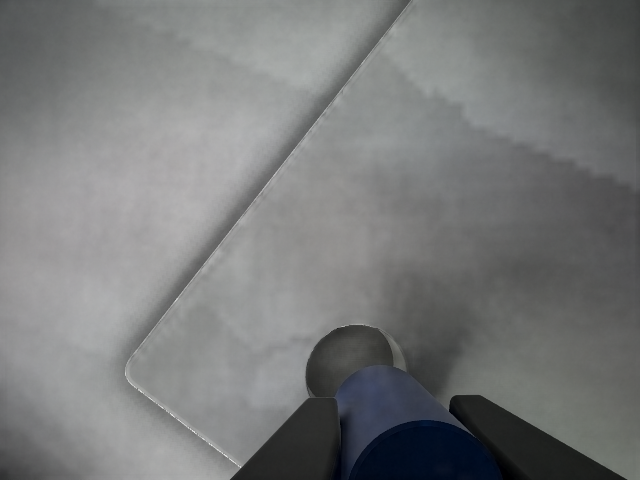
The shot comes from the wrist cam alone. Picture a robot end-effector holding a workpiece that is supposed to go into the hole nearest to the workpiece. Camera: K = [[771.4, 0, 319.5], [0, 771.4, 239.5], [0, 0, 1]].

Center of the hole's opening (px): [356, 375]
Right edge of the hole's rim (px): [407, 375]
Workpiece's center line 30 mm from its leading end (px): [402, 457]
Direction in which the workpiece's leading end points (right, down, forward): [-0.01, 0.05, 1.00]
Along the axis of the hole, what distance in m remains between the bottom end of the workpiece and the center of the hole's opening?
Hard to tell when looking along the axis: roughly 0.0000 to 0.0140 m. A look from the side would help.
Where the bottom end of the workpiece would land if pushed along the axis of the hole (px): [378, 411]
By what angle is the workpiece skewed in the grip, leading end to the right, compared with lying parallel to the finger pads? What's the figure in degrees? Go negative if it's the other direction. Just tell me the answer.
0
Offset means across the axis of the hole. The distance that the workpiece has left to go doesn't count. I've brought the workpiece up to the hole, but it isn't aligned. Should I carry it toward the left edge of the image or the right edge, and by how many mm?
The left edge, 3.5 mm
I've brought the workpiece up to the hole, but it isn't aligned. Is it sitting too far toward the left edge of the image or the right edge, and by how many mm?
The right edge, 3.5 mm
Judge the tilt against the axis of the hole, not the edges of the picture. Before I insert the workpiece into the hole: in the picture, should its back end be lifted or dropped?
Dropped
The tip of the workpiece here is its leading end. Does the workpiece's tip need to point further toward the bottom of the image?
No
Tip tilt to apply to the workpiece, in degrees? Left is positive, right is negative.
+3°
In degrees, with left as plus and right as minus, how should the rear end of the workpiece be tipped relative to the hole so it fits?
-3°
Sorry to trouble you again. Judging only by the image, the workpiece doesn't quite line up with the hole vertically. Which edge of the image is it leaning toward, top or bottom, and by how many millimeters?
Bottom, 5.9 mm
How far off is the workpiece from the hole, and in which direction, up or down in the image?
5.9 mm down
